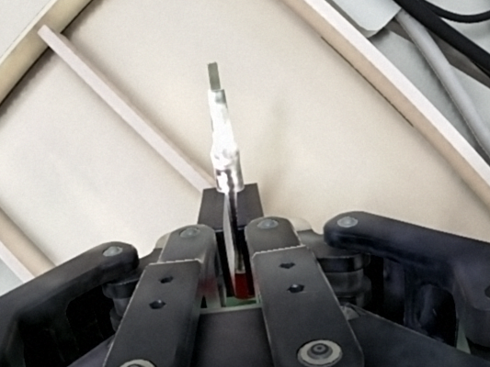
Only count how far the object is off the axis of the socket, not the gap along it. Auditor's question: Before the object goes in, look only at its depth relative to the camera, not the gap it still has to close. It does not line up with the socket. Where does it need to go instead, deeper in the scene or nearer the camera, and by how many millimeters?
Nearer the camera, 3.3 mm
